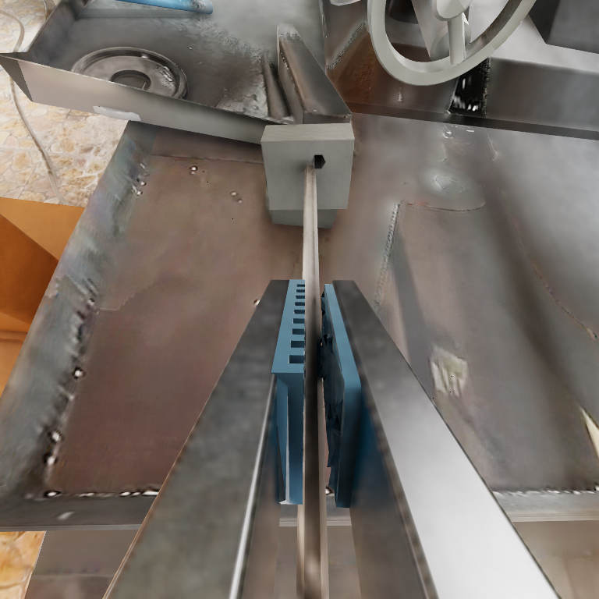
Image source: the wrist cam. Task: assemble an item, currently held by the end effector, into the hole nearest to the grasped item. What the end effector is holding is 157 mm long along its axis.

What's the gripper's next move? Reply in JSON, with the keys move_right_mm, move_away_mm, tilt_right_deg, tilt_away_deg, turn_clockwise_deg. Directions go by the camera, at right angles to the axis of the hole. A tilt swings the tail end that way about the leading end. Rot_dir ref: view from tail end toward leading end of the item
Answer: {"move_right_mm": 4.1, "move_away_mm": -1.9, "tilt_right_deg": -1, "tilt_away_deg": -2, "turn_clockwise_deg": 0}
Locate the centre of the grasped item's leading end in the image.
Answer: (310, 170)
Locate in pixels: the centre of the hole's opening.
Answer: (318, 161)
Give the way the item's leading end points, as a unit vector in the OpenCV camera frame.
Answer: [0.02, -0.78, 0.63]
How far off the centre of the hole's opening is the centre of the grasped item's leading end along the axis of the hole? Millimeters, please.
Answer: 5 mm
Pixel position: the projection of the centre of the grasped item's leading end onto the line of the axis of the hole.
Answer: (318, 166)
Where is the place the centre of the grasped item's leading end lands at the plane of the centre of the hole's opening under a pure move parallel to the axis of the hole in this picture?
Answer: (310, 165)
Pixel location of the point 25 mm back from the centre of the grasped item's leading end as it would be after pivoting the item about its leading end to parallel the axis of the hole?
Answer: (309, 195)
